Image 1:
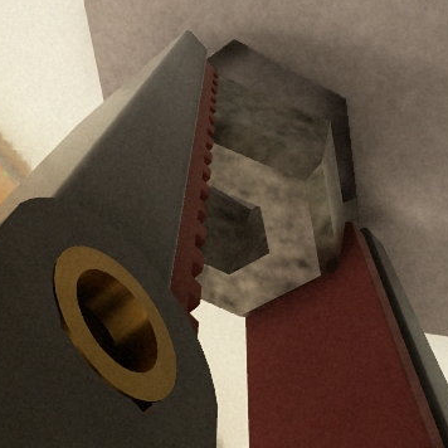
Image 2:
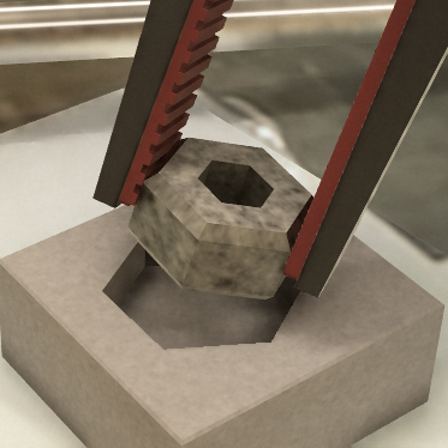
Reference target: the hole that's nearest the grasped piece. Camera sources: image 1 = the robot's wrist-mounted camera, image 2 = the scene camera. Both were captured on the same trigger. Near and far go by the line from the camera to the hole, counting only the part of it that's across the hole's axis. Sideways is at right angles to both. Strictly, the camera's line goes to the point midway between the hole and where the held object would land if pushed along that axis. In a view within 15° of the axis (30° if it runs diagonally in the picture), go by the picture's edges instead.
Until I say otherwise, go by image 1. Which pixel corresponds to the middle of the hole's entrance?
(251, 152)
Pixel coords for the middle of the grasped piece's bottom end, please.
(242, 169)
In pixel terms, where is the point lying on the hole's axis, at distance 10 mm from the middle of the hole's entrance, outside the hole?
(225, 179)
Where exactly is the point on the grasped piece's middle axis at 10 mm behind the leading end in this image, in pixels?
(228, 207)
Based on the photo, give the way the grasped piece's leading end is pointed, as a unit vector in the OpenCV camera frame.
[0.23, -0.39, 0.89]
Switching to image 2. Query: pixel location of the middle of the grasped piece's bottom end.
(213, 246)
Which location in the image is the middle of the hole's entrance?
(205, 284)
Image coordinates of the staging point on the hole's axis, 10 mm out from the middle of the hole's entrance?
(207, 244)
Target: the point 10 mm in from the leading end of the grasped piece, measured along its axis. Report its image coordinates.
(227, 206)
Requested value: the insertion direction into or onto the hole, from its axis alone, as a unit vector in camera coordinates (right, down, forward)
[-0.02, 0.79, 0.61]
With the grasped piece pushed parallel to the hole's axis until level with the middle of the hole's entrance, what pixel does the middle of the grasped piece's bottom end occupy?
(211, 278)
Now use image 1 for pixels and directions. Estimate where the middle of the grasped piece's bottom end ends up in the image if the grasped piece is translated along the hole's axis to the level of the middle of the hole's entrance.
(262, 148)
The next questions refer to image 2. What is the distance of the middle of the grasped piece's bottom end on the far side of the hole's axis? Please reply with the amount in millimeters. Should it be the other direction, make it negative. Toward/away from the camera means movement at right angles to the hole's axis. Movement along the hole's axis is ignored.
2.0
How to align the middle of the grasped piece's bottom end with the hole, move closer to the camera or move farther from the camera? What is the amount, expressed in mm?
2.0 mm closer
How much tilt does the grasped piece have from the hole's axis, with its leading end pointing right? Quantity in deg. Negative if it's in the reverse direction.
-13
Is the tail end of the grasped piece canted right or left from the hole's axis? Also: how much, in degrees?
13 degrees right
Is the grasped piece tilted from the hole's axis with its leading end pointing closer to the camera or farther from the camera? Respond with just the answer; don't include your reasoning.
closer
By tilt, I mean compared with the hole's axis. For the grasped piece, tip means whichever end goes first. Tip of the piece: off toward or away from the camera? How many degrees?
Toward, 2°
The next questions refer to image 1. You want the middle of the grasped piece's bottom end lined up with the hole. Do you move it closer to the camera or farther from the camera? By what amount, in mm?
2.2 mm farther
